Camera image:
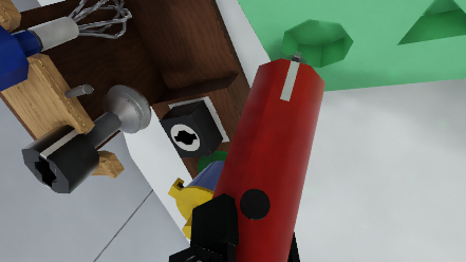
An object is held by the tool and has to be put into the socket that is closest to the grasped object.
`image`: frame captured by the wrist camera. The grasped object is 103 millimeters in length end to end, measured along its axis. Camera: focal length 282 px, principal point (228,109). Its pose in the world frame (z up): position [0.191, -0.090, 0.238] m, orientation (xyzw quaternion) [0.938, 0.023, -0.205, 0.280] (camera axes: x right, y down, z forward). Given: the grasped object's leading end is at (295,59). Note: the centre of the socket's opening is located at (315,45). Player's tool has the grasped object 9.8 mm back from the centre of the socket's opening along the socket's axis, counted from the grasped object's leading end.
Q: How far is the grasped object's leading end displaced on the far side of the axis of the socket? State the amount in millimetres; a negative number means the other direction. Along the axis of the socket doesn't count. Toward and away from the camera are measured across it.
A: 1
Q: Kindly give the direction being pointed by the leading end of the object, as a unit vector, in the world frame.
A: [0.00, 0.46, -0.89]
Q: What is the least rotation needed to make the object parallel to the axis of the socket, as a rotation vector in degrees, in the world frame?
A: [0, 6, 3]
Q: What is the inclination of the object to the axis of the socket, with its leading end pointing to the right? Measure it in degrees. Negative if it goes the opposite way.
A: 7
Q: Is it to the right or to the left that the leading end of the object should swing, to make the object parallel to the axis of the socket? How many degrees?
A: left, 7°
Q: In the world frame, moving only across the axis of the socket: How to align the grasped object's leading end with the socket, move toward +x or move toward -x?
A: +x
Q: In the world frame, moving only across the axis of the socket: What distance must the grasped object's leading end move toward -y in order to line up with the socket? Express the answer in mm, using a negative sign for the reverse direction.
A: 0
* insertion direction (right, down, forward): [0.21, -0.86, 0.47]
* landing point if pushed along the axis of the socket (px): (297,45)
